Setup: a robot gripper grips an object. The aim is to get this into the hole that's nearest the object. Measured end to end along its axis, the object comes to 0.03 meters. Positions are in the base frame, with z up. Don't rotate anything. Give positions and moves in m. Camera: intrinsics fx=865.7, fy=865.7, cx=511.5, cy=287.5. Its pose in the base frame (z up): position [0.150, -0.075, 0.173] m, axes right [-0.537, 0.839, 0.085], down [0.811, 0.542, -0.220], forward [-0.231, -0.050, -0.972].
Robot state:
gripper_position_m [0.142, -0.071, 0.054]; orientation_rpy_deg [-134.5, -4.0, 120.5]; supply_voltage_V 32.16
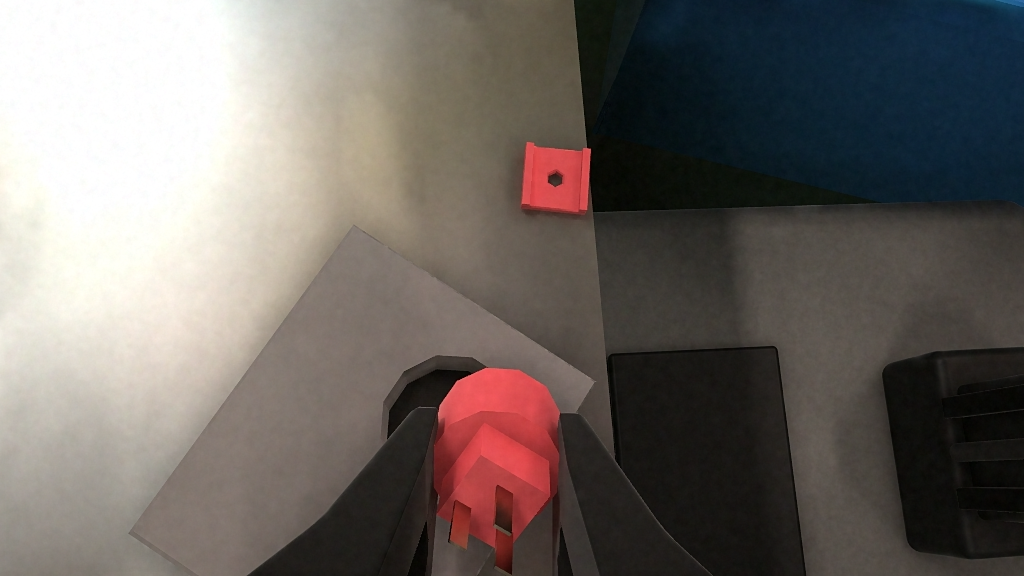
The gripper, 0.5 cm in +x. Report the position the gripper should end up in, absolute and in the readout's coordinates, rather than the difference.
[0.147, -0.071, 0.054]
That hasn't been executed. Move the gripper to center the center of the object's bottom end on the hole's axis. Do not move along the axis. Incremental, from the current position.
[0.003, -0.006, 0.000]
